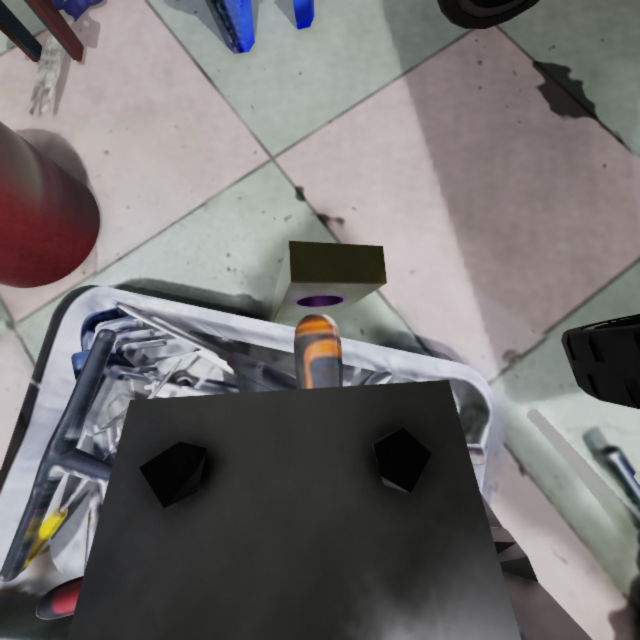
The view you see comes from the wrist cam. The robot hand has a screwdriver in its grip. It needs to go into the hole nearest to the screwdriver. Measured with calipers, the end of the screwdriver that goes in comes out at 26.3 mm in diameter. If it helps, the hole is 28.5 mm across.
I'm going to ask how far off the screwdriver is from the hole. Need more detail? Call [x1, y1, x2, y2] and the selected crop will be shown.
[230, 250, 380, 400]
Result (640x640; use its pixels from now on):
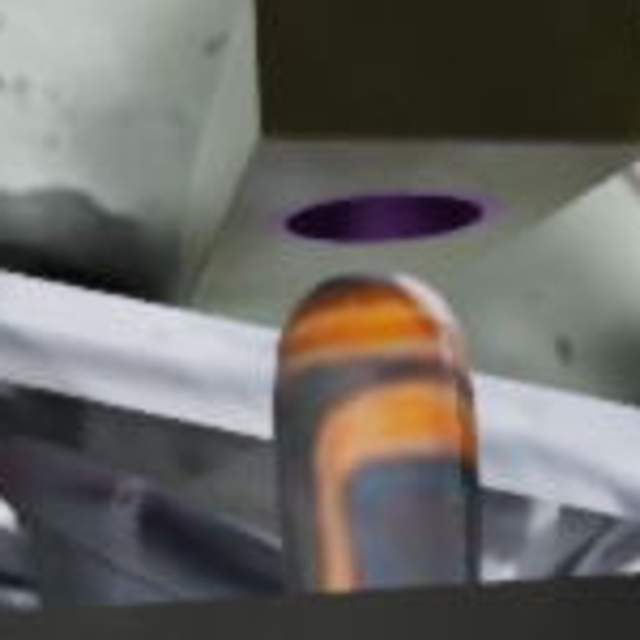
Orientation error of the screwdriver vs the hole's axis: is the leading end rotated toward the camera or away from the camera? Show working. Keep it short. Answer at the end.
If it were straight, the screwdriver would be seen about 80° from end-on
It's seen about 74° from end-on
Its rear end leans 80 - 74 = 6° toward the camera, so its leading end points away from the camera
=> Away
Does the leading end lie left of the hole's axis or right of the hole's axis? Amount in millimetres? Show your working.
Leading end at (366, 278), hole at (384, 220)
Gap along the axis ≈ 8.3 mm
Pushed straight in, it lands at (362, 221)
Its miss has a component of 21.7 px left
Scale that way ≈ 6.97 px/mm
Offset = 21.7 / 6.97 = 3.1 mm
=> Left, 3.1 mm
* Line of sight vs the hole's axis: 77 degrees
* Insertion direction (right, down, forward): [-0.06, -0.99, 0.16]
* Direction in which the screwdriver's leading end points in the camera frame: [-0.06, -0.96, 0.26]
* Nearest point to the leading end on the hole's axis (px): (388, 277)
